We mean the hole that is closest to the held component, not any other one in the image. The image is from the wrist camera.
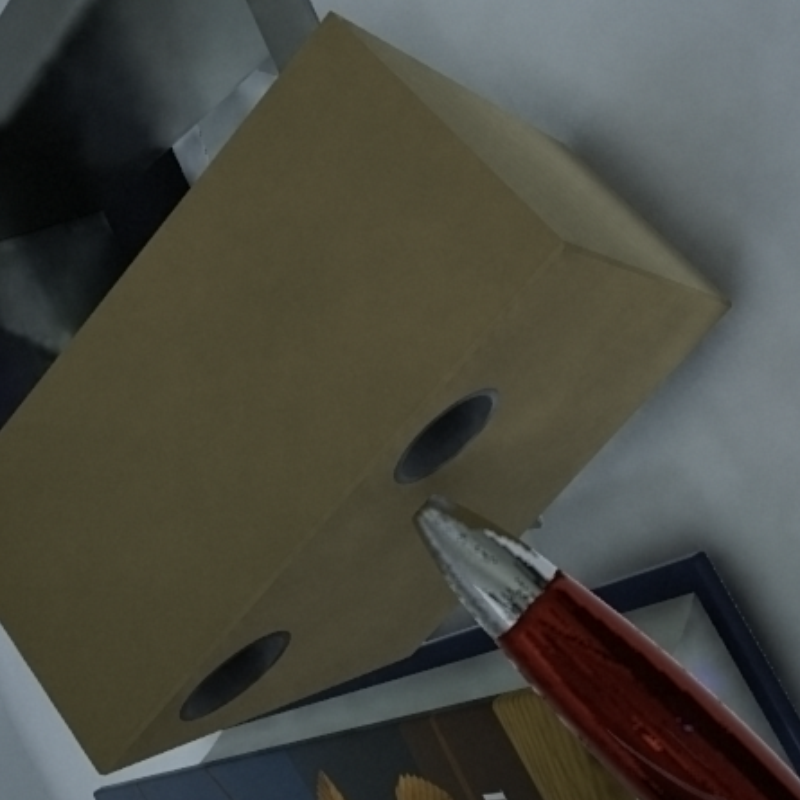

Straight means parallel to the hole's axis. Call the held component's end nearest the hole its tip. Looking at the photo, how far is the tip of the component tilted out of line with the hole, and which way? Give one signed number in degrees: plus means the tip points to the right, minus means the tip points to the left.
-6°
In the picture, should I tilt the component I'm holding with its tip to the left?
No
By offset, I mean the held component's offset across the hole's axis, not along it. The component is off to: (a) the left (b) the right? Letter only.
a
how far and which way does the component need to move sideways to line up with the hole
6.8 mm right
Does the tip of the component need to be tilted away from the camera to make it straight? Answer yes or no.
yes
